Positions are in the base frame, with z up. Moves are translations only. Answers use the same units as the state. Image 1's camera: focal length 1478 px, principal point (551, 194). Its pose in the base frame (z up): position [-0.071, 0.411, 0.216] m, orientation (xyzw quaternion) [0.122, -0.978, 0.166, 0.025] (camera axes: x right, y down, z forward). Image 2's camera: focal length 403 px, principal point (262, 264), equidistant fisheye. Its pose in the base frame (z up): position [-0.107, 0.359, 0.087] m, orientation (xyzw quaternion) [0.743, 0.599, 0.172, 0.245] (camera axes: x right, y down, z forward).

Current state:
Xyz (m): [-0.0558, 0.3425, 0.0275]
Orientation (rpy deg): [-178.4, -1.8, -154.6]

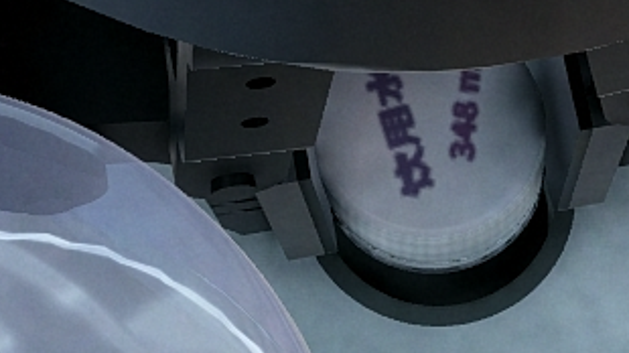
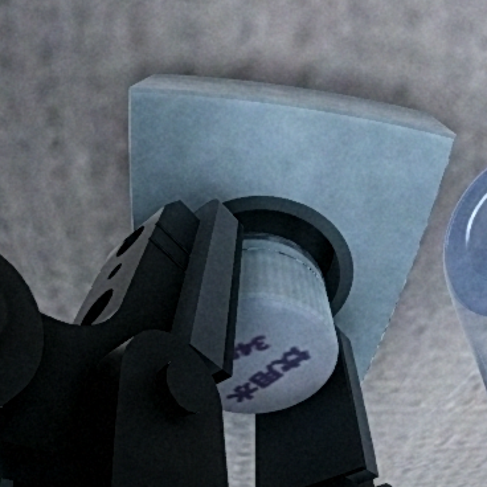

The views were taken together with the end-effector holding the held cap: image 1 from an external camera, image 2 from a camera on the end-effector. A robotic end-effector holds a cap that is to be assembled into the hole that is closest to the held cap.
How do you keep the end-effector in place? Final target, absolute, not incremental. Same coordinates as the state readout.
[-0.0558, 0.3425, 0.0275]
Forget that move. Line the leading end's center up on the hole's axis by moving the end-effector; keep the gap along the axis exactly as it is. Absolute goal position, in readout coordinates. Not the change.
[-0.0573, 0.3451, 0.0275]
